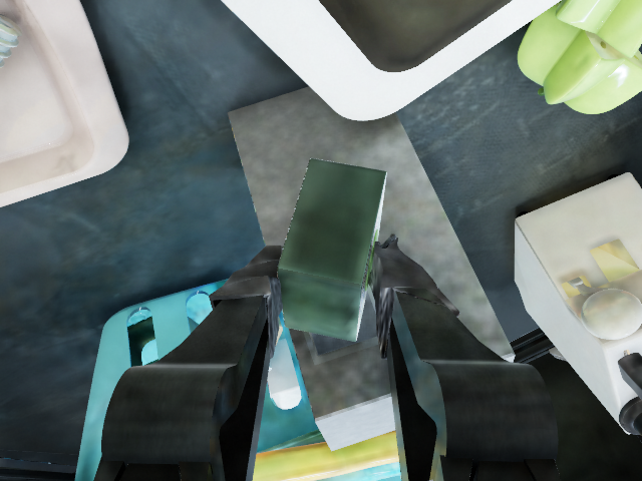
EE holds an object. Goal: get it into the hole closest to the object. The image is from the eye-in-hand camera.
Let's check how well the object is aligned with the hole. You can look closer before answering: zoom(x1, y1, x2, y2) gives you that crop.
zoom(260, 230, 460, 430)
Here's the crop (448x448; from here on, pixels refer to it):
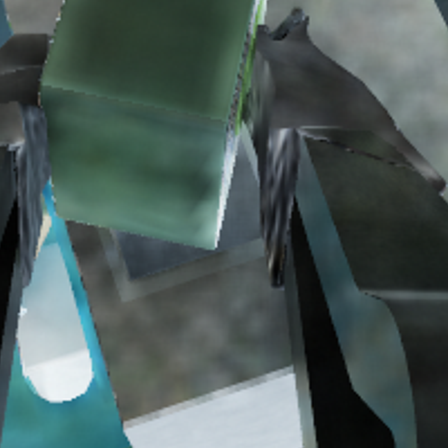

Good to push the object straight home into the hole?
Not yet. Tilt the object's tail end 7° left, pivoting on its leading end. Turn it 29° counterclockwise, as seen from its tail end. Then push it straight in.

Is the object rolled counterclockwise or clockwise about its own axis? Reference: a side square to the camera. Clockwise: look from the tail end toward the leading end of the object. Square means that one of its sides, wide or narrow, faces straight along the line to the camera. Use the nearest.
clockwise

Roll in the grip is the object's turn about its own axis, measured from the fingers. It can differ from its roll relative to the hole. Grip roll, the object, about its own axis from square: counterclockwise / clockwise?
clockwise
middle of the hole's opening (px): (166, 135)
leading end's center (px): (164, 116)
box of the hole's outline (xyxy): [55, 2, 289, 282]
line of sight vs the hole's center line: 27°
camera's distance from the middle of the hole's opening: 20.0 cm
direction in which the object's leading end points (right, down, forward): [0.01, 0.52, 0.86]
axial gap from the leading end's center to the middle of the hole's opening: 5.3 mm
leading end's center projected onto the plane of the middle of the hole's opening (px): (169, 132)
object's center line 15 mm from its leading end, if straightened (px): (150, 63)
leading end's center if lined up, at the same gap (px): (161, 118)
